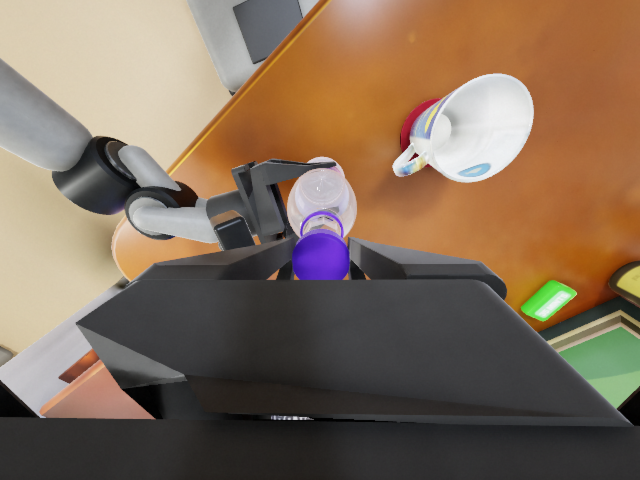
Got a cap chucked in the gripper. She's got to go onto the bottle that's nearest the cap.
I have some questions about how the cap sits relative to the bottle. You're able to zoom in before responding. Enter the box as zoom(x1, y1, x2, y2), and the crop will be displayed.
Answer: zoom(260, 200, 370, 310)
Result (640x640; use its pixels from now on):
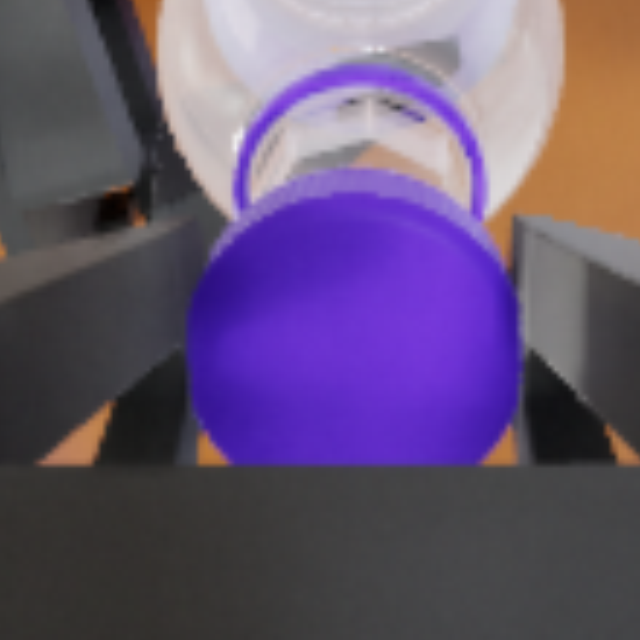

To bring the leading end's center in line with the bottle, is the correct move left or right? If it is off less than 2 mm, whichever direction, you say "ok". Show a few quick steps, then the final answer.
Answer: Leading end at (355, 318), bottle at (360, 232)
Gap along the axis ≈ 19.8 mm
Pushed straight on, it lands at (356, 228)
Its miss has a component of 3.8 px left
Scale that way ≈ 9.31 px/mm
Offset = 3.8 / 9.31 = 0.4 mm
=> ok

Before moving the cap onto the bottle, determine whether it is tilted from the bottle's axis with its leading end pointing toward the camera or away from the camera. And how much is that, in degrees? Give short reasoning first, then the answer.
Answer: If it were straight, the cap would be seen about 29° from end-on
It's seen about 22° from end-on
Its rear end leans 29 - 22 = 7° toward the camera, so its leading end points away from the camera
=> away, 7°

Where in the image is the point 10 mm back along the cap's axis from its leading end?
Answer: (354, 362)

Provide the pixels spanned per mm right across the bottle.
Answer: 9.3

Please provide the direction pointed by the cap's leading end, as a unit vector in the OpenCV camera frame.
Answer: [0.02, -0.31, 0.95]

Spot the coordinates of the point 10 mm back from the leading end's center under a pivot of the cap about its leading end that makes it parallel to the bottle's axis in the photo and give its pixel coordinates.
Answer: (355, 375)
